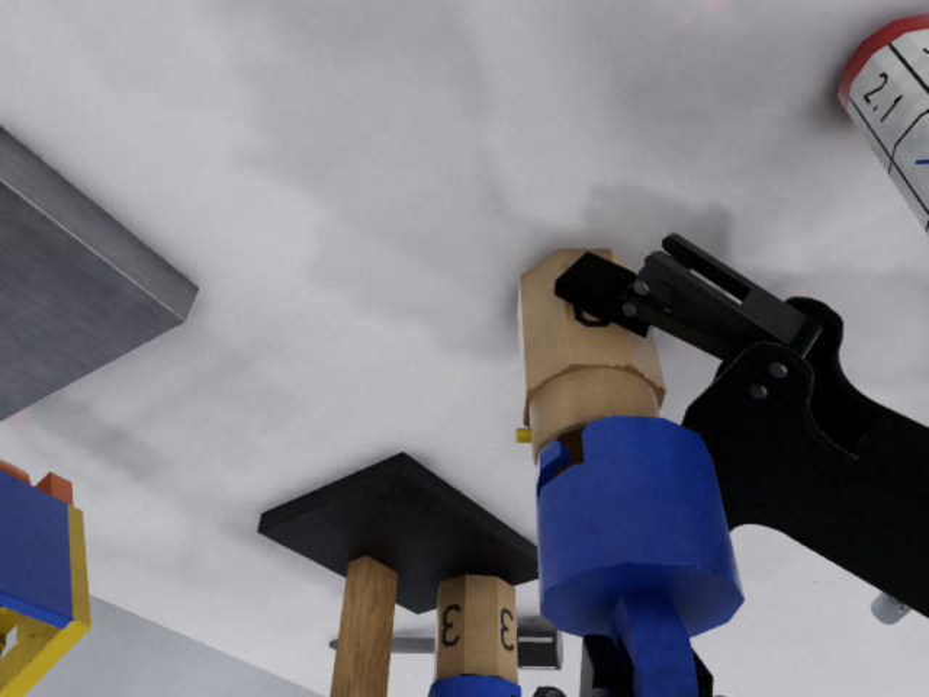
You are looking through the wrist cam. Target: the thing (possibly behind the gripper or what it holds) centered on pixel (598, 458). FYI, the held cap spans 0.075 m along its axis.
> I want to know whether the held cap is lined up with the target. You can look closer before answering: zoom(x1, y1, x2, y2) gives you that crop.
zoom(430, 297, 830, 697)
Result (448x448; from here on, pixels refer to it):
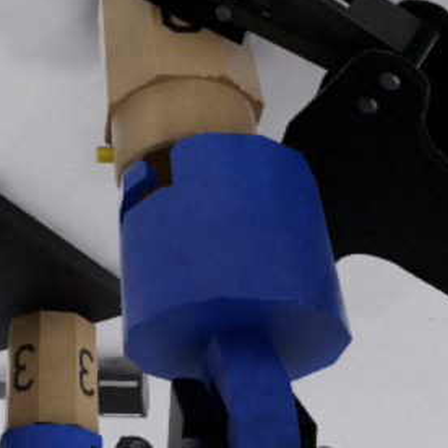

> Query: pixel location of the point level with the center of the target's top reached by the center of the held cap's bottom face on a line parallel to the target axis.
[212, 174]

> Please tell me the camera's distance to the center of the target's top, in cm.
21.6 cm

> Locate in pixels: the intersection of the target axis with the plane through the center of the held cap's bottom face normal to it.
[191, 195]

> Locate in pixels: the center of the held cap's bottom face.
[214, 189]

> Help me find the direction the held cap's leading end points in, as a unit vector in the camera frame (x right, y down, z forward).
[0.04, -0.74, 0.68]

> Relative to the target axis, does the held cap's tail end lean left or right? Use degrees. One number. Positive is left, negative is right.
1

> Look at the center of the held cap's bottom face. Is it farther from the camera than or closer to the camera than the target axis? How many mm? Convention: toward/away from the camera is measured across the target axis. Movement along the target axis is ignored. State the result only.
Closer, 1.9 mm

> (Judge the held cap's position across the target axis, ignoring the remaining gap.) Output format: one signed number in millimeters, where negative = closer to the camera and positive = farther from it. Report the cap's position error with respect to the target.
-1.9

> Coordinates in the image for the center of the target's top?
[189, 180]

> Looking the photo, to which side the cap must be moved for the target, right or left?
Left

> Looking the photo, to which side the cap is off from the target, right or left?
Right

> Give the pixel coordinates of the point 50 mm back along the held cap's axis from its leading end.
[240, 389]

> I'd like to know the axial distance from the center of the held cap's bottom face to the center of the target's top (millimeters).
4.6 mm
